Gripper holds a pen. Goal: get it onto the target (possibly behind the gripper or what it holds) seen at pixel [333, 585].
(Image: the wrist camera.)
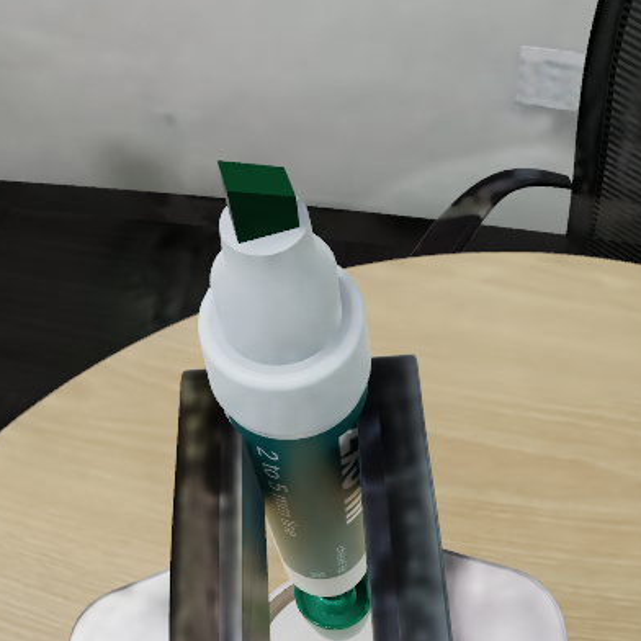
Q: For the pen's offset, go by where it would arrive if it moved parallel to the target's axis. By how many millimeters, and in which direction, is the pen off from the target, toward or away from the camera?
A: 3.2 mm away from the camera
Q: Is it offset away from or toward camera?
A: Away
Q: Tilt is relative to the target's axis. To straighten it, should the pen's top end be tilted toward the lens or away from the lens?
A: Away from the lens, 4 degrees.
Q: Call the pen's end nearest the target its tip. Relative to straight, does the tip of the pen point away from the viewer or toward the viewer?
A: away
